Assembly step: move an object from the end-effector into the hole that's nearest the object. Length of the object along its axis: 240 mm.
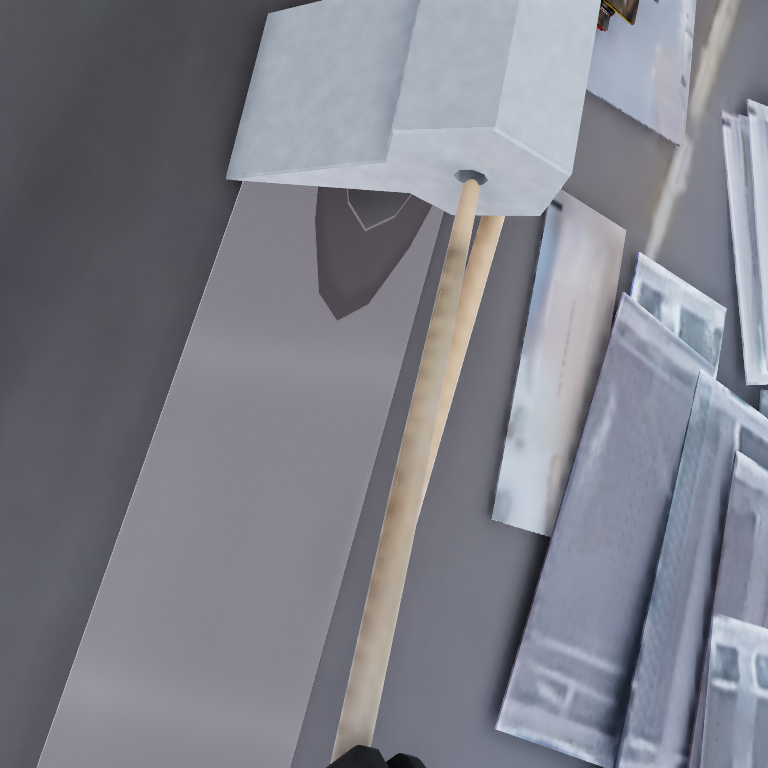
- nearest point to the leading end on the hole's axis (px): [469, 187]
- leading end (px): [472, 182]
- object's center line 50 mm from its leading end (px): [417, 439]
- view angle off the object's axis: 56 deg
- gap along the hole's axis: 0.002 m
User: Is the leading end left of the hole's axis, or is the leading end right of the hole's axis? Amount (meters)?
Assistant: 0.000 m
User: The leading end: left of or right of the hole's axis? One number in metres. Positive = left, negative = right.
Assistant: 0.000
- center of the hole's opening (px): [470, 177]
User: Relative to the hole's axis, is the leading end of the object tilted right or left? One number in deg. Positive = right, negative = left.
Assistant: 1
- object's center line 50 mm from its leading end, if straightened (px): [420, 449]
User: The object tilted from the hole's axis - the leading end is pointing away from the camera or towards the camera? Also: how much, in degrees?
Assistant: away, 8 deg
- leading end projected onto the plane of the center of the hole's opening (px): [474, 172]
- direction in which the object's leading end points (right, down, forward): [0.21, -0.91, 0.35]
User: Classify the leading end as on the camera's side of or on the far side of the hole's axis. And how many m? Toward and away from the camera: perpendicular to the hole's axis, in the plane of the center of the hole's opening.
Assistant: camera's side, 0.002 m
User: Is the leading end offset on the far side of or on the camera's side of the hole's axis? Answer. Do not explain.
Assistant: camera's side
